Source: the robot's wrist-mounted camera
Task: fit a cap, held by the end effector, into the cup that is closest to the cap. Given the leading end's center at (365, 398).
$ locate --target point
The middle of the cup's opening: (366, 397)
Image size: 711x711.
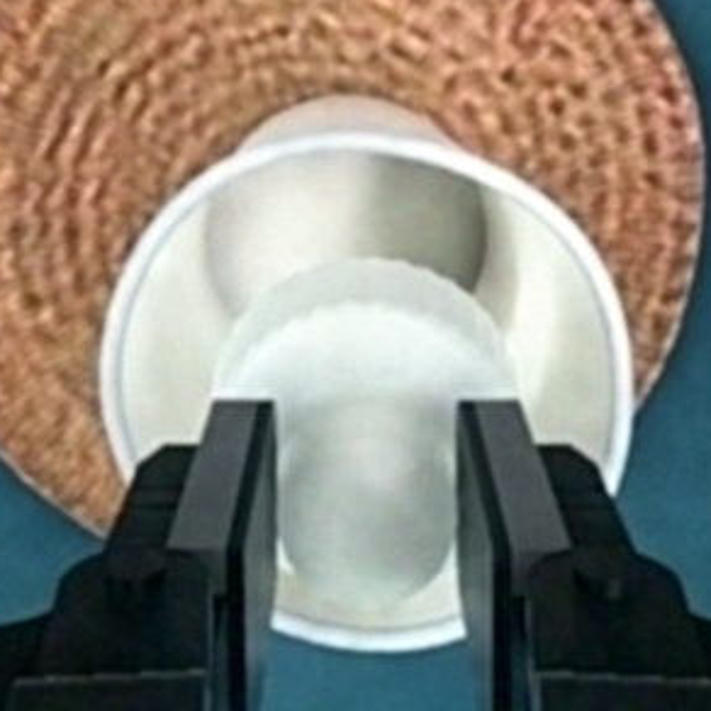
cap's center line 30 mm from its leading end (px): (367, 540)
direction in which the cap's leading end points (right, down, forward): [0.01, -0.23, 0.97]
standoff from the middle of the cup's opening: 11.5 mm
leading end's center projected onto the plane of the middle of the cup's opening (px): (360, 365)
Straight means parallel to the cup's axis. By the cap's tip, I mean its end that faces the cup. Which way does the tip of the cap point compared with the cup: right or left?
Right
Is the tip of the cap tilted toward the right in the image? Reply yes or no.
yes
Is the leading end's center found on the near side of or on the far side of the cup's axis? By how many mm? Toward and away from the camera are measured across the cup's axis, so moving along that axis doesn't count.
near side, 4.6 mm
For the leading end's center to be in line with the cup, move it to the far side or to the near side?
far side
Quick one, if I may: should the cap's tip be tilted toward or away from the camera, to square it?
Away
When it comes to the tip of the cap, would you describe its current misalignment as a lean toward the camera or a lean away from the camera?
Toward
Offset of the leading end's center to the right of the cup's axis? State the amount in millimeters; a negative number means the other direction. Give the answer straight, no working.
-0.1
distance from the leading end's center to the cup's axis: 4.6 mm
